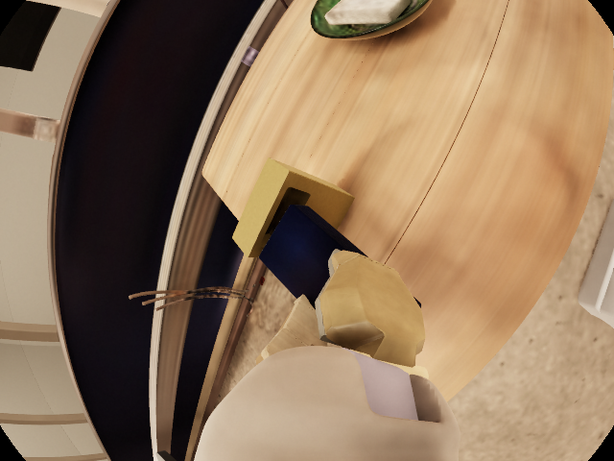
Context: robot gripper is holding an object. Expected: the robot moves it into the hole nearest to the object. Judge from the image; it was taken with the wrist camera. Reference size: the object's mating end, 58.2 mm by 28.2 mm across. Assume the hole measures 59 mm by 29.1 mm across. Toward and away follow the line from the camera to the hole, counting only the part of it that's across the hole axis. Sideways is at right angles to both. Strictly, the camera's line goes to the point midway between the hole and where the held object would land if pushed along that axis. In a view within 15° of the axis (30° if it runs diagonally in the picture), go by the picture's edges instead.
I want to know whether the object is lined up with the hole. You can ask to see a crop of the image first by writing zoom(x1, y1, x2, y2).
zoom(200, 170, 330, 300)
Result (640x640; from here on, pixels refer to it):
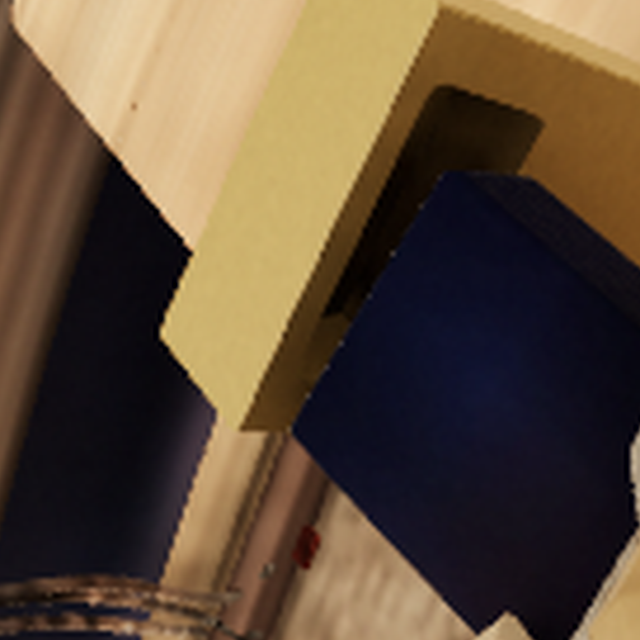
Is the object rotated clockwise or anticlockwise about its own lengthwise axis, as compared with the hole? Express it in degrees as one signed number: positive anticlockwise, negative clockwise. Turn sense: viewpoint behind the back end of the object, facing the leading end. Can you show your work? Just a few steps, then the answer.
Across its leading end, its midline runs from x=330, y=421 to x=486, y=166
Matched to the hole, that would run from x=328, y=421 to x=488, y=166
So it's rolled about 1° anticlockwise
Answer: 1
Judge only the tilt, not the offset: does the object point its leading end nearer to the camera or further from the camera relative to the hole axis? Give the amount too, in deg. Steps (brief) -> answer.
If it were straight, the object would be seen about 50° from end-on
It's seen about 64° from end-on
Its back end leans 64 - 50 = 14° further from the camera, so its leading end points nearer to the camera
Answer: 14 degrees nearer
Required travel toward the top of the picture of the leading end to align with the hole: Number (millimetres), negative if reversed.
8.8
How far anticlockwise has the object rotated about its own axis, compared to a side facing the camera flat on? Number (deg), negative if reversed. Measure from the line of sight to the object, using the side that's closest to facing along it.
26
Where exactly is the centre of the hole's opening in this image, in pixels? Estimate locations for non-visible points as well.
x=420, y=247
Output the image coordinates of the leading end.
x=404, y=300
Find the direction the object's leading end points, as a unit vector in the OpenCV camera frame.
[-0.69, -0.62, 0.37]
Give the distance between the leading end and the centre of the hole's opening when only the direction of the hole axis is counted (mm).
5.3
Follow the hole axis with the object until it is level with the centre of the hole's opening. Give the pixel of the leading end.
x=387, y=284
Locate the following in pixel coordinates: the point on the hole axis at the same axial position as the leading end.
x=436, y=262
